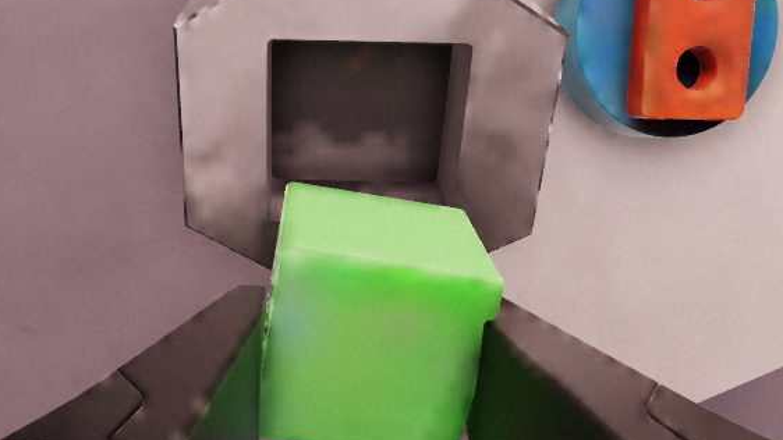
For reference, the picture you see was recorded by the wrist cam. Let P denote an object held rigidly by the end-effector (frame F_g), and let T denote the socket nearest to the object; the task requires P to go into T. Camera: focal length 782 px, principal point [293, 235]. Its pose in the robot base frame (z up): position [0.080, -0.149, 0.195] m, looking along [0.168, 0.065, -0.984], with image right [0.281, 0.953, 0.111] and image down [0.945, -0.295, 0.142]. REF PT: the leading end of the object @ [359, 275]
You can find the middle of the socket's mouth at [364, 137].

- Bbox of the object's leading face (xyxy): [260, 179, 465, 363]
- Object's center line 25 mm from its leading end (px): [370, 356]
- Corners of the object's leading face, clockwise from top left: [287, 179], [465, 208], [425, 363], [260, 338]
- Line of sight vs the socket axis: 22°
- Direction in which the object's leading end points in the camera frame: [0.02, -0.36, 0.93]
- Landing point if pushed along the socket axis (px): [356, 248]
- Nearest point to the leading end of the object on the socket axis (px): [367, 159]
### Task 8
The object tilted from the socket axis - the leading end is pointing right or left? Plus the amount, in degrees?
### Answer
Left, 1°
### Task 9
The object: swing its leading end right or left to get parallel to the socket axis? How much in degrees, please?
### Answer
Right, 1°
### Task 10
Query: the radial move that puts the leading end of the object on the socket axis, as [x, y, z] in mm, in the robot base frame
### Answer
[-17.7, 4.7, 7.0]
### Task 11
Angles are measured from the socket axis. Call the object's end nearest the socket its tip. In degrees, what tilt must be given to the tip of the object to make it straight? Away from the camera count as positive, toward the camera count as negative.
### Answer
-8°
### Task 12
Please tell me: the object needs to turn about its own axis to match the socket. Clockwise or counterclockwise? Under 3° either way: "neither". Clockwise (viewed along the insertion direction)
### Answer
Counterclockwise
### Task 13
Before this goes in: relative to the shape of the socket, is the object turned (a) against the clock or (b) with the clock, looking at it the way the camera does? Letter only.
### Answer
b
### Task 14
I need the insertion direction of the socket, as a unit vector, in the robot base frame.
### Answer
[-0.30, 0.22, -0.93]
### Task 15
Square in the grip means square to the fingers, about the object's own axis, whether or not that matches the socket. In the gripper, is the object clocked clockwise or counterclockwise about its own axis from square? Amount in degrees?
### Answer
Clockwise, 8°
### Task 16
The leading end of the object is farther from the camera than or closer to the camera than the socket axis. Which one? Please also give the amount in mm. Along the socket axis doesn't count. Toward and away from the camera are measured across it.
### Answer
Farther, 19.4 mm
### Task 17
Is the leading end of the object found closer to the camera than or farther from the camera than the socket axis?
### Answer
Farther
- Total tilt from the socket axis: 8°
